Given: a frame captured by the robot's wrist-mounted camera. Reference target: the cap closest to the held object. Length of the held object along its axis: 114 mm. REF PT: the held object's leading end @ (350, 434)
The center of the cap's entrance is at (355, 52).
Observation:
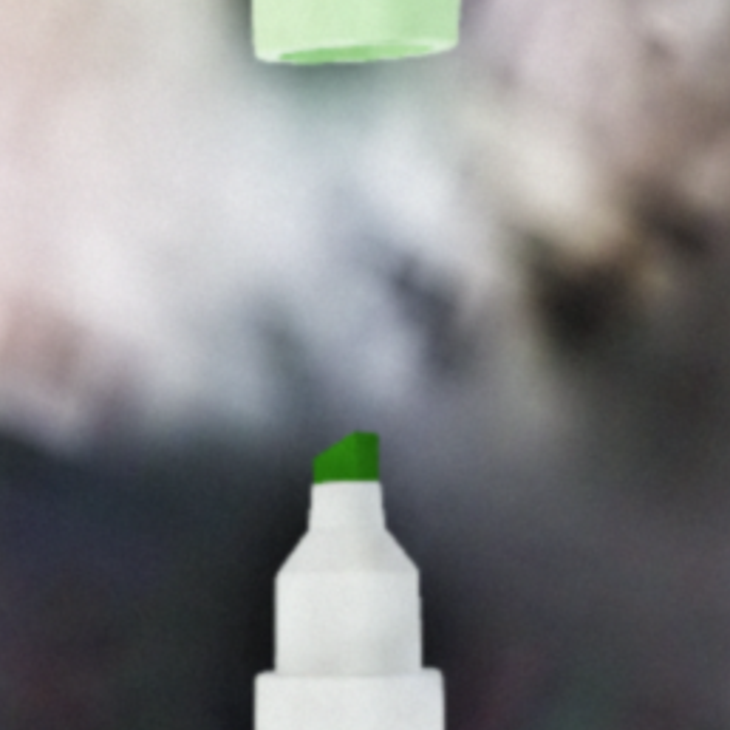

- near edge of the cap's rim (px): (355, 45)
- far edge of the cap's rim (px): (355, 59)
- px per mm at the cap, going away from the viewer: 1.1
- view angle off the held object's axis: 84°
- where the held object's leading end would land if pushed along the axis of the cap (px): (353, 50)
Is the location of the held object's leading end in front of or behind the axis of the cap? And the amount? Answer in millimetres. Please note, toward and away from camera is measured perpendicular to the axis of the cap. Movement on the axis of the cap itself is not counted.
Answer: Hard to tell from this view: somewhere between 10.0 mm in front and 1.0 mm behind. A closer look or another angle would help.
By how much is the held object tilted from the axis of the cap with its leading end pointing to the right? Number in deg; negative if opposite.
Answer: -1
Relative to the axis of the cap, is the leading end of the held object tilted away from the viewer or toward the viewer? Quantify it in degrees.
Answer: 13° away
